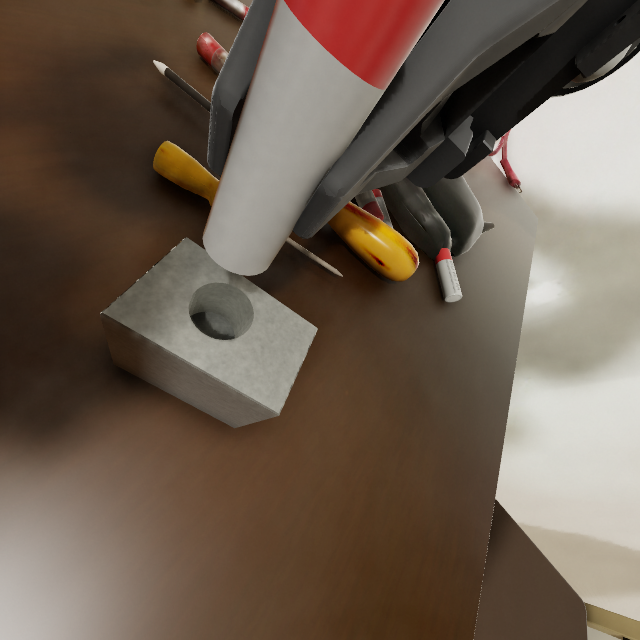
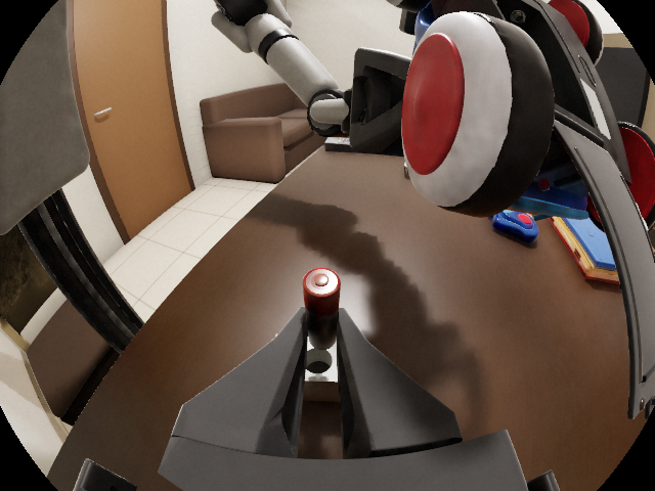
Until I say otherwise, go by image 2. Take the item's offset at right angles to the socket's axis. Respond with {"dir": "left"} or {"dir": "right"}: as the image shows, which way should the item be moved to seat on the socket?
{"dir": "left"}
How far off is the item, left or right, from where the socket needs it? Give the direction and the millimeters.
3.5 mm right
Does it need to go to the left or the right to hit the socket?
left
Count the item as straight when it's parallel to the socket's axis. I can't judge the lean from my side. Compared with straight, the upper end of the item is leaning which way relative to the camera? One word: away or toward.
toward
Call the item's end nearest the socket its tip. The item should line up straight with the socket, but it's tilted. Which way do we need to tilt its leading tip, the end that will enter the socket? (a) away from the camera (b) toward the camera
b
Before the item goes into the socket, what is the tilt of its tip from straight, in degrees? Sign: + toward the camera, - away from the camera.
-4.4°
